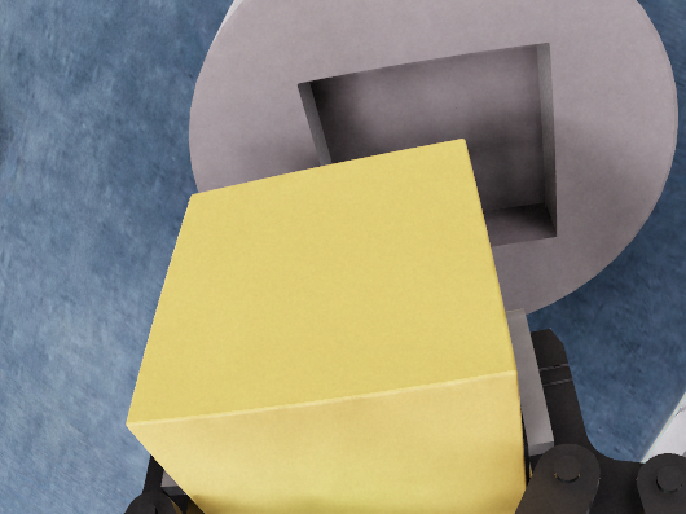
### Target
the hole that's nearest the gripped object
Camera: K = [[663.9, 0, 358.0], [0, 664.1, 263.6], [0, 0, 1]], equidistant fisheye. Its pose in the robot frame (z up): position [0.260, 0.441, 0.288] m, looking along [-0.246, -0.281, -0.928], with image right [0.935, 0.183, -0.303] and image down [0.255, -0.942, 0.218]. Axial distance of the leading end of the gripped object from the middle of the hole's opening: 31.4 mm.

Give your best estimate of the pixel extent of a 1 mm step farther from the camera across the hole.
2.8
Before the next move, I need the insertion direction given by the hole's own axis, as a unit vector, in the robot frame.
[-0.35, 0.43, -0.83]
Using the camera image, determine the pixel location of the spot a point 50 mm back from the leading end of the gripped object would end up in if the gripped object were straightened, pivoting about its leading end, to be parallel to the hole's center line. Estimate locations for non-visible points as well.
(354, 421)
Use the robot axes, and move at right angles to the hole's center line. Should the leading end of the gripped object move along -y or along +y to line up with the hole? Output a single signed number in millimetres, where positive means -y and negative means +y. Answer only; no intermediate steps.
-15.8
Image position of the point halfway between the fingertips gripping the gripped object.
(358, 359)
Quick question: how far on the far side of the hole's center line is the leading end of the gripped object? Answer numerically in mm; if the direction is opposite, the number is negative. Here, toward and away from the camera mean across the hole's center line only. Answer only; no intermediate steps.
10.3
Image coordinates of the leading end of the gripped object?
(356, 268)
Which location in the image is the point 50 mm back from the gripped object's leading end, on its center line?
(356, 421)
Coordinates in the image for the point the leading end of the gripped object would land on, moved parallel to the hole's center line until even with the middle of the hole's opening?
(356, 199)
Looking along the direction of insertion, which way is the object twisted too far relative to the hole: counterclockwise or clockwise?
counterclockwise
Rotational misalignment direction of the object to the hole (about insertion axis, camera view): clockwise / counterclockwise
counterclockwise
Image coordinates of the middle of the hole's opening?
(440, 165)
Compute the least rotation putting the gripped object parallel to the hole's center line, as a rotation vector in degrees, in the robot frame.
[0, 0, 0]
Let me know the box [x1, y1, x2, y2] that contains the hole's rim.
[296, 42, 557, 267]
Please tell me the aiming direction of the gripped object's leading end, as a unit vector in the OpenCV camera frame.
[0.00, -0.68, 0.74]
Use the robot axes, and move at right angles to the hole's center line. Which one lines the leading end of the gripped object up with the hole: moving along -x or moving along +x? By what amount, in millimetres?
+x, 23.1 mm
